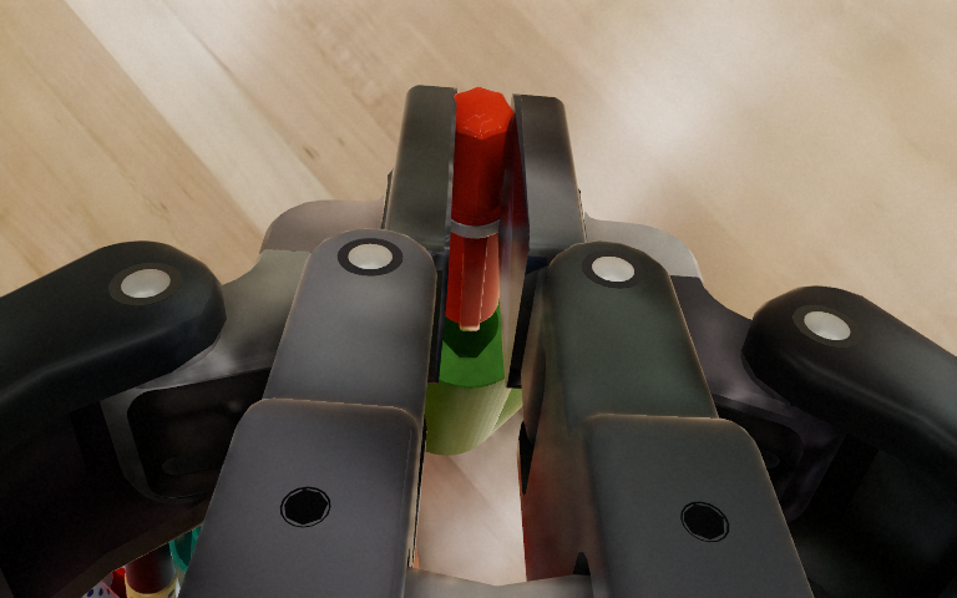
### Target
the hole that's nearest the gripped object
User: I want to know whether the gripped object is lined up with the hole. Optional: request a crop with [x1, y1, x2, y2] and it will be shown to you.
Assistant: [270, 150, 580, 460]
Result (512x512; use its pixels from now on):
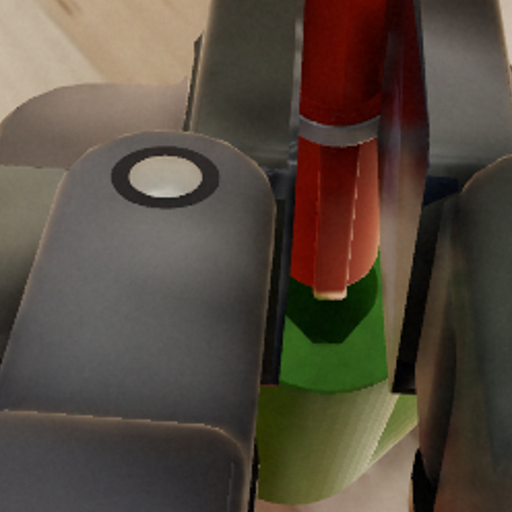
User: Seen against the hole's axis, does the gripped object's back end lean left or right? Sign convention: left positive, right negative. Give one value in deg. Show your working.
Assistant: Leading end at [327, 251]
30 mm back along its center line: [337, 101]
If it were straight, that would be at [364, 102]
The difference has a component of 26.6 px left
At about 10.93 px/mm, that's 26.6 / 10.93 = 2.4 mm
Its back end leans asin(2.4 / 30) = 5° that way, so its leading end points right
Answer: 5
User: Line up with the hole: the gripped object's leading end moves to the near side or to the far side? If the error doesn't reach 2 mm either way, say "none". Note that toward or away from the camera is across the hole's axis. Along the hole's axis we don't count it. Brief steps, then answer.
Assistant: Leading end at [327, 251], hole at [324, 288]
Gap along the axis ≈ 18.5 mm
Pushed straight in, it lands at [310, 319]
Its miss has a component of 33.4 px to the near side
Scale that way ≈ 7.24 px/mm
Offset = 33.4 / 7.24 = 4.6 mm
Answer: far side
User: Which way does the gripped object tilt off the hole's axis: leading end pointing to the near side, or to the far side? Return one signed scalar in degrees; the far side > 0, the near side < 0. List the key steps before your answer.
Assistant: If it were straight, the gripped object would be seen about 28° from end-on
It's seen about 27° from end-on
Its back end leans 28 - 27 = 1° to the near side, so its leading end points to the far side
Answer: 1
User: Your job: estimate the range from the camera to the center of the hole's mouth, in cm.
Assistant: 16.8 cm
